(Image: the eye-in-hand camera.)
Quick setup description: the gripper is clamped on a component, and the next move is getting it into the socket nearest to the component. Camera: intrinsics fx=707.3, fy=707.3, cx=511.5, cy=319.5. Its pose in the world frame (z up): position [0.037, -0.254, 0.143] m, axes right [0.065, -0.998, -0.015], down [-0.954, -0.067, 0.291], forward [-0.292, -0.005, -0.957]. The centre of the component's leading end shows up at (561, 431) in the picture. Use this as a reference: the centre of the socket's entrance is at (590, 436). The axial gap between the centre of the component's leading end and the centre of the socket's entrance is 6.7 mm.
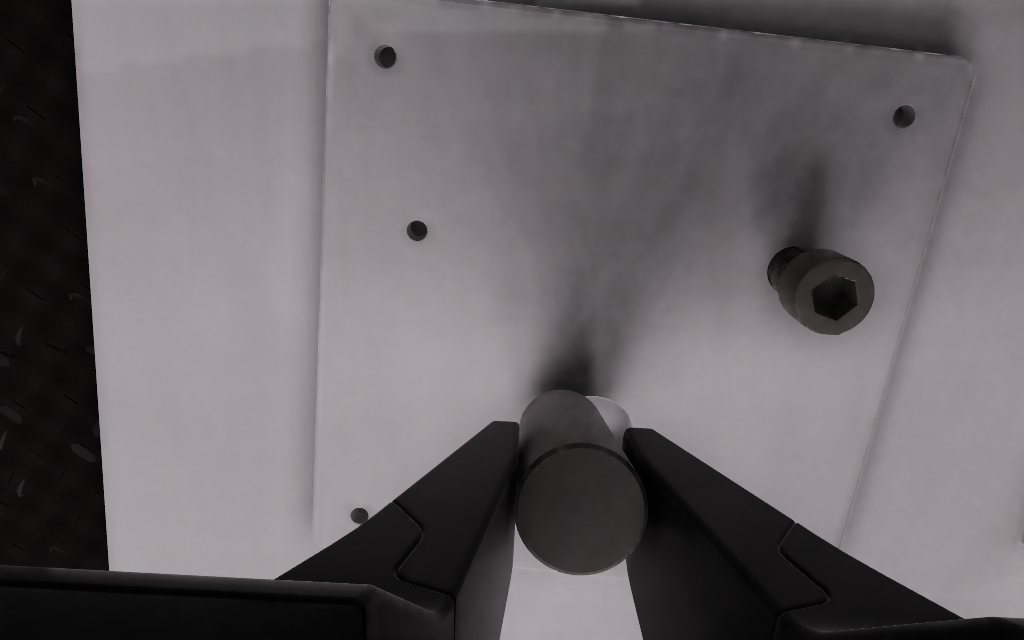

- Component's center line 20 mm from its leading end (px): (567, 455)
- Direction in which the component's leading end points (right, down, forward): [0.02, -0.03, 1.00]
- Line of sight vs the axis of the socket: 27 deg
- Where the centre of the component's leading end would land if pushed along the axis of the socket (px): (559, 416)

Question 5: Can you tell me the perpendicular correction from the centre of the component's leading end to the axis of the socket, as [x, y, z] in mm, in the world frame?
[-3.9, -6.6, 0.0]

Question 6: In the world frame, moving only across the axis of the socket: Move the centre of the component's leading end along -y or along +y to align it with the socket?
-y

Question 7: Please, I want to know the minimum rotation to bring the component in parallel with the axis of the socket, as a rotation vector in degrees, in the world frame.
[1, -15, 0]

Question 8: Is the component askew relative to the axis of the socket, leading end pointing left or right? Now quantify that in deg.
2 deg left

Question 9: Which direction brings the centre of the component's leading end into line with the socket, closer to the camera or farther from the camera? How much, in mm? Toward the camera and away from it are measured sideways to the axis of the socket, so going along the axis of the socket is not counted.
5.3 mm farther

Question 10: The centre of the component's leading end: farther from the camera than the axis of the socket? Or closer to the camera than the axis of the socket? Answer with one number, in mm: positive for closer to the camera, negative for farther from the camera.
5.3

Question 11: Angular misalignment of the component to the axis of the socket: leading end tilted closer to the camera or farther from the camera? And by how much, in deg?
15 deg farther

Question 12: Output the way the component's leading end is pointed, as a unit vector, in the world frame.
[-0.26, -0.02, -0.97]
